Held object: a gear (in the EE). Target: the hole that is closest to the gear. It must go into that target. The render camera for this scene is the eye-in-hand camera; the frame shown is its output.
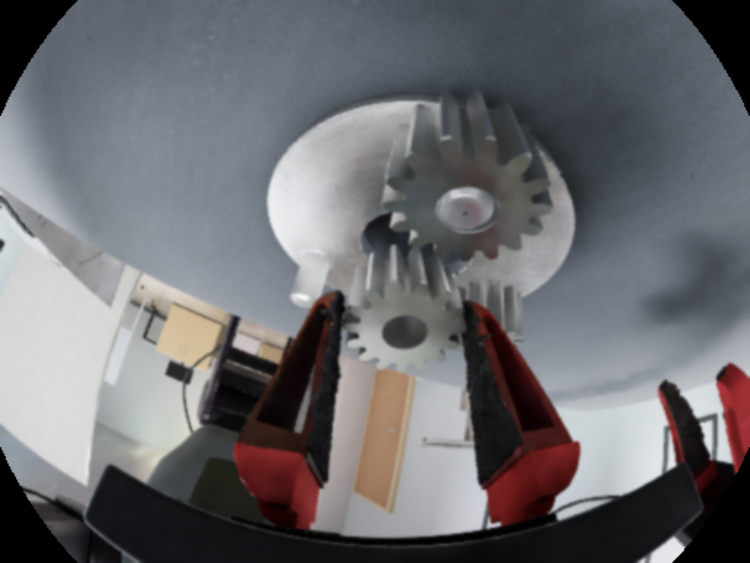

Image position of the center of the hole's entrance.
(416, 250)
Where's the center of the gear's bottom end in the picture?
(402, 291)
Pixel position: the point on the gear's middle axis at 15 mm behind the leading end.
(403, 314)
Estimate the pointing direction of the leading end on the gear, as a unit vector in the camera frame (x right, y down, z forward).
[0.04, -0.54, 0.84]
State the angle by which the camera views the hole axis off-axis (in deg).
54
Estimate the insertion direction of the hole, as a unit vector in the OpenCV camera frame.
[0.18, -0.86, 0.48]
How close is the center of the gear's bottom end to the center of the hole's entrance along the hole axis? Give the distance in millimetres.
20.5 mm
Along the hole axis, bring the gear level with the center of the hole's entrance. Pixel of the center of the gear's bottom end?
(408, 250)
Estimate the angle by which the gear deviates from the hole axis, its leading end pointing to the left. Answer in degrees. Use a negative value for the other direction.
7
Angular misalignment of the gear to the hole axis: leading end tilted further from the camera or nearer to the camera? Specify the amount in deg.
28 degrees further
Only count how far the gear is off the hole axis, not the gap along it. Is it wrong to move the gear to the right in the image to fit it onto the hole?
No
